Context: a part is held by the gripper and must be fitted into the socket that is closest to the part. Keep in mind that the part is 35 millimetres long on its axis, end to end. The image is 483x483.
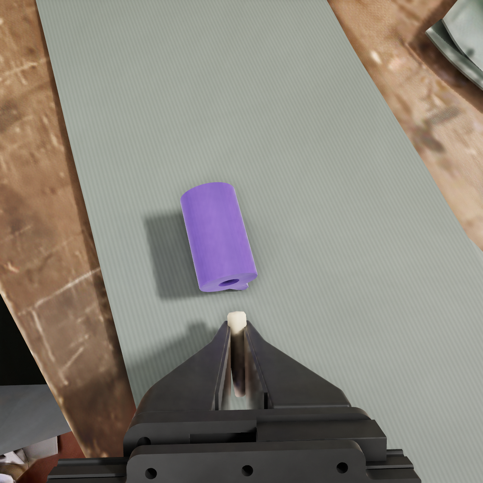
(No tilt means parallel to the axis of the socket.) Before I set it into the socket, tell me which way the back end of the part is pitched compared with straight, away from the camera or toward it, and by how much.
Away from the camera by 6°
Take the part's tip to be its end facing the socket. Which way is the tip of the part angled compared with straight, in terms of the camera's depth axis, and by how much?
Toward the camera, 6°
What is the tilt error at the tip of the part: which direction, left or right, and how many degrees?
Right, 10°
